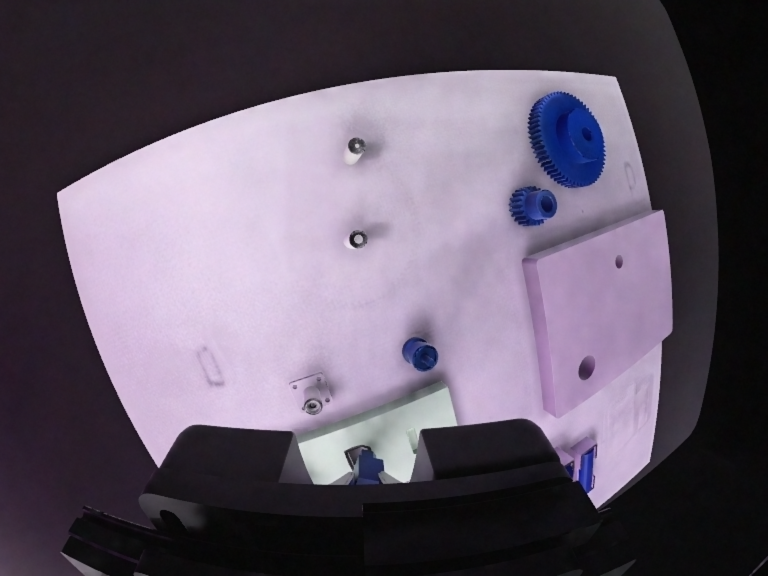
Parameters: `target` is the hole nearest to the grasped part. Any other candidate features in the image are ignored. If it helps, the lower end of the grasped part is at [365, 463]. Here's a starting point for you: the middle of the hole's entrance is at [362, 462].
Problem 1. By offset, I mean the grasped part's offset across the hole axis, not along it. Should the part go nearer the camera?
No
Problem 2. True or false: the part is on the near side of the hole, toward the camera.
True
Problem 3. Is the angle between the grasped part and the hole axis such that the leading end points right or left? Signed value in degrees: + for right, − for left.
11
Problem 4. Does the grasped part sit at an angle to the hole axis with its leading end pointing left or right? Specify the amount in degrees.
11 degrees right
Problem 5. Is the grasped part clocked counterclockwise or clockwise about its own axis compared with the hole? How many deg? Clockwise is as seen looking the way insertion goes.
33 degrees clockwise
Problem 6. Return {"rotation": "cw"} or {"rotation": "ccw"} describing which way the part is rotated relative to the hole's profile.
{"rotation": "cw"}
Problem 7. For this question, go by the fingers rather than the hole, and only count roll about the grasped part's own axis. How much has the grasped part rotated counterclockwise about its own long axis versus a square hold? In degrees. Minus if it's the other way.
-17
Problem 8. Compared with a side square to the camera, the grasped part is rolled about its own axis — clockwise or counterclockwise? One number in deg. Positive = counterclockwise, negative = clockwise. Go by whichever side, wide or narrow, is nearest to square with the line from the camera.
-16
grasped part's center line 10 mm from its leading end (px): [365, 475]
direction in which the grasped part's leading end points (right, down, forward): [-0.06, -0.13, 0.99]
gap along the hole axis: 5 mm
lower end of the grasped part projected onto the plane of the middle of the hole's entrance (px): [363, 457]
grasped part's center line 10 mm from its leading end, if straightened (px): [369, 474]
